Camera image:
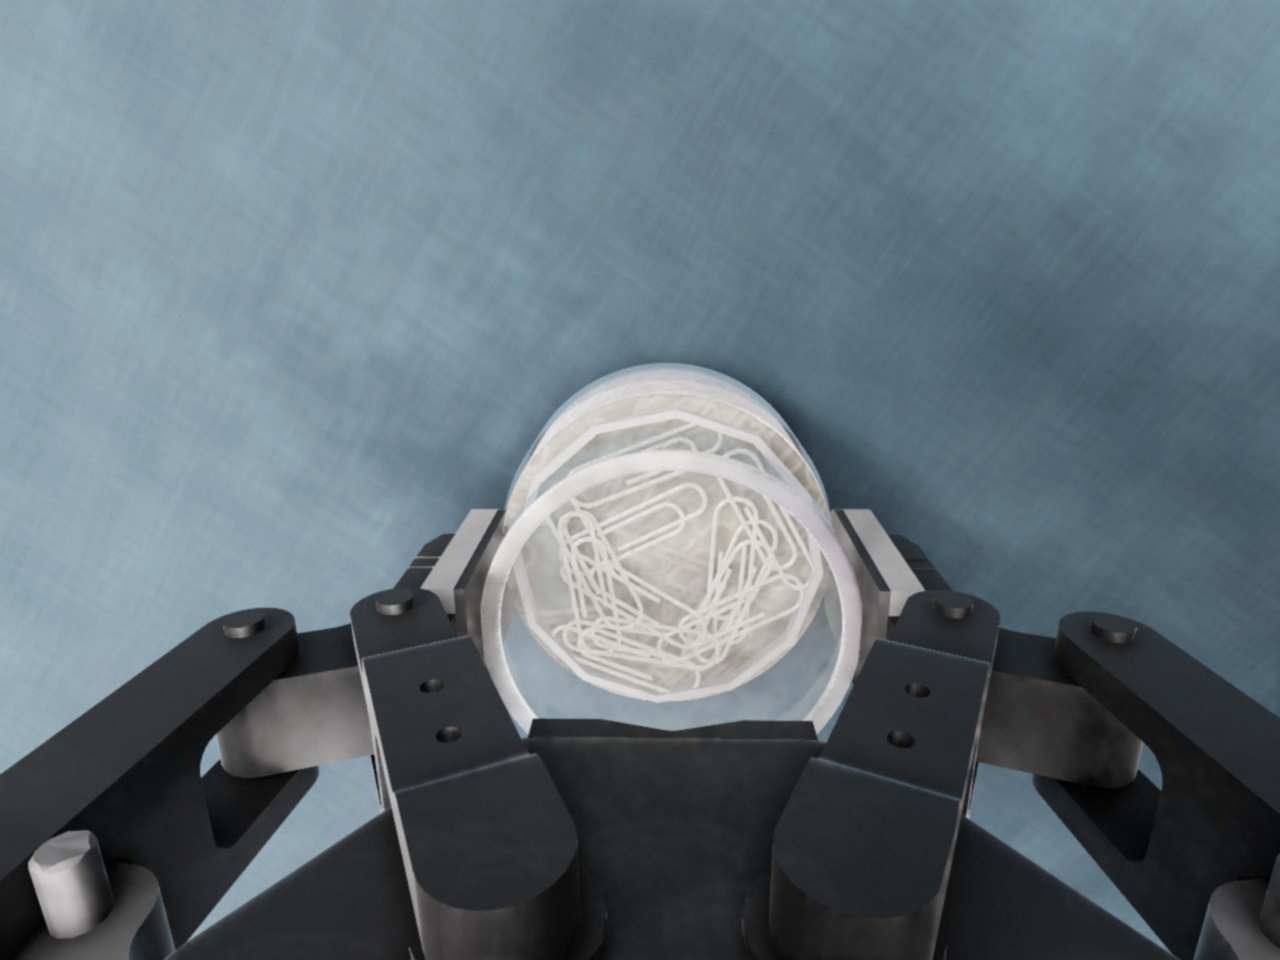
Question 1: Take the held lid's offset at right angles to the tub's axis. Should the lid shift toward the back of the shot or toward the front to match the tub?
Toward the front

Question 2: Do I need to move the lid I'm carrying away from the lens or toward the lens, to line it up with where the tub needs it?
I need to move it toward the lens.

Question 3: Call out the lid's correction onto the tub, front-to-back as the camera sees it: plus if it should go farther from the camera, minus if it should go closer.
-6.2 mm

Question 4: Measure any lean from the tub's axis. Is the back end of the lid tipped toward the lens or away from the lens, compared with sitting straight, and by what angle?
Away from the lens, 2°

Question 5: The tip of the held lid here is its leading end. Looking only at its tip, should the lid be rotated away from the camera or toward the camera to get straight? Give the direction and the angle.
Away from the camera, 2°

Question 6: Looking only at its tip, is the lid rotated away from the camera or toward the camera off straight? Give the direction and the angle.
Toward the camera, 2°
